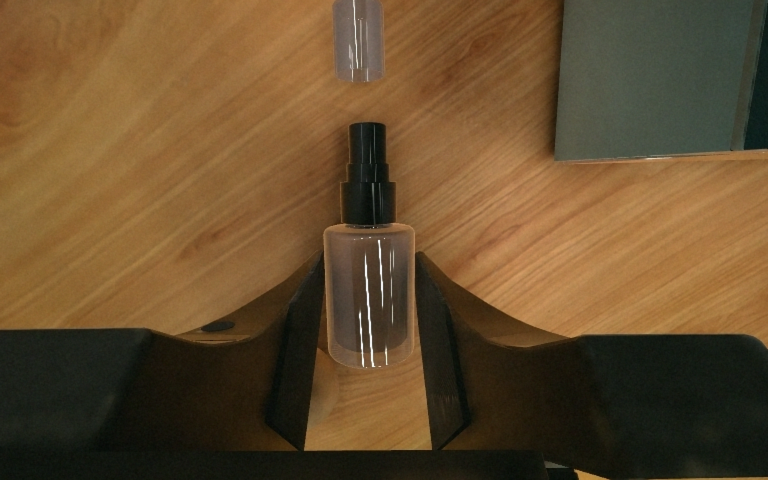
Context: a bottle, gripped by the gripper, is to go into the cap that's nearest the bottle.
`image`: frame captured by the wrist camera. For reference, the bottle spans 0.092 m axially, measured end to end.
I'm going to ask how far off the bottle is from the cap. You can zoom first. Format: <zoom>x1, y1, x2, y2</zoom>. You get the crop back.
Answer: <zoom>230, 0, 530, 300</zoom>
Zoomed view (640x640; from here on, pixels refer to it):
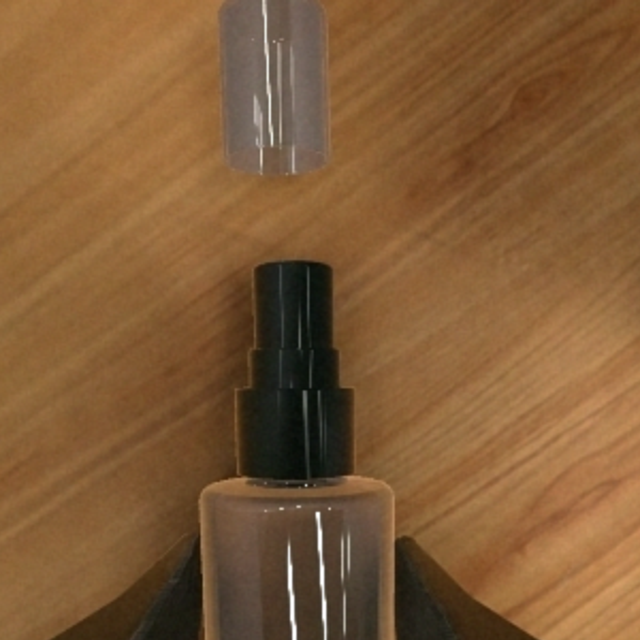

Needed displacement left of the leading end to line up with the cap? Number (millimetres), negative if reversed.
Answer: 2.3

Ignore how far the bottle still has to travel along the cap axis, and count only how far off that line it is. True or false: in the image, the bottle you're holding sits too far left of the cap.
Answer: False

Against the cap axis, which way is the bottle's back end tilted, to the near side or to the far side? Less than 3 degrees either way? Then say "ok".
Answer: ok
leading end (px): [293, 266]
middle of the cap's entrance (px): [277, 161]
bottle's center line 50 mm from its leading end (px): [297, 537]
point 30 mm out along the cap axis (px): [282, 333]
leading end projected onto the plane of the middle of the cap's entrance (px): [290, 157]
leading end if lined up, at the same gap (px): [280, 268]
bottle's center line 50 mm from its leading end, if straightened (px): [300, 535]
